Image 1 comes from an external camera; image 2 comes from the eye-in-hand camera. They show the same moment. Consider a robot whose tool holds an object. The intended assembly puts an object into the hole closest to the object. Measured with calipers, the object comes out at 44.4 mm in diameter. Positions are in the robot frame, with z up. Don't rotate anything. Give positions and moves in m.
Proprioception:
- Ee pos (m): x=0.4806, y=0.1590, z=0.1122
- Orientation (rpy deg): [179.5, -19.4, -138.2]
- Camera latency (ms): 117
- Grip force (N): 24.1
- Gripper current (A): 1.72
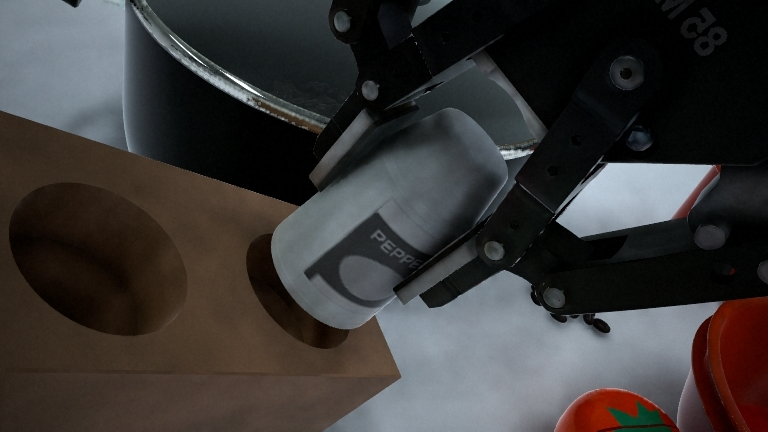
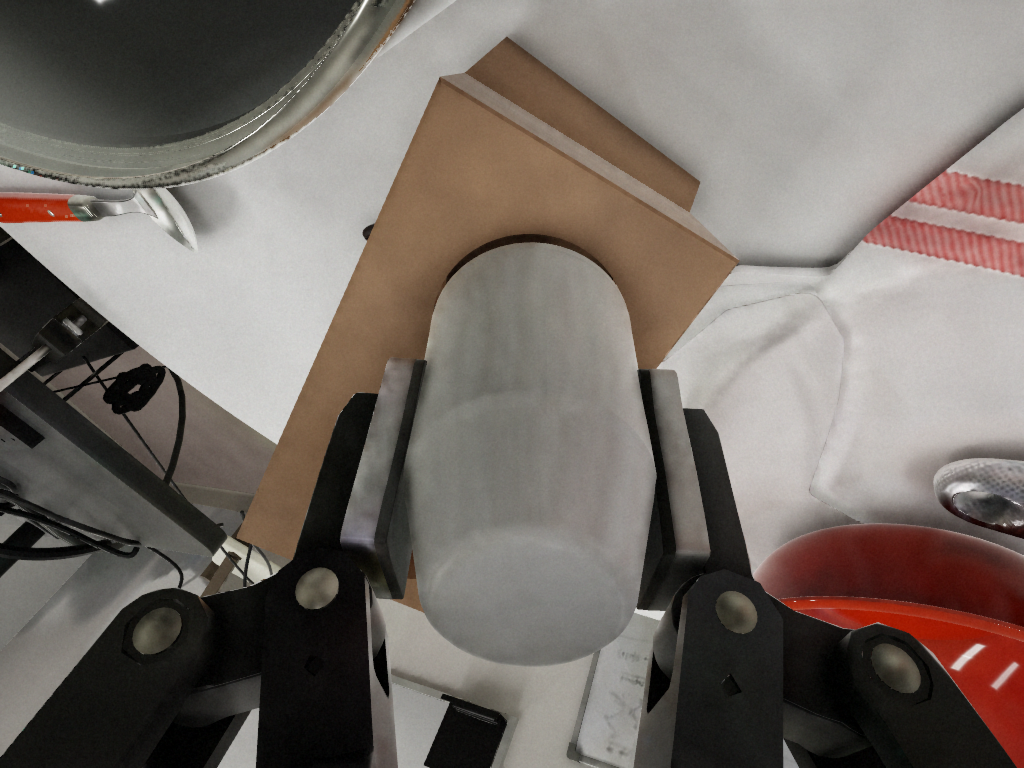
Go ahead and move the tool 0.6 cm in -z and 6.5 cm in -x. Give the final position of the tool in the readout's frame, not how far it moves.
x=0.4156, y=0.1590, z=0.1062
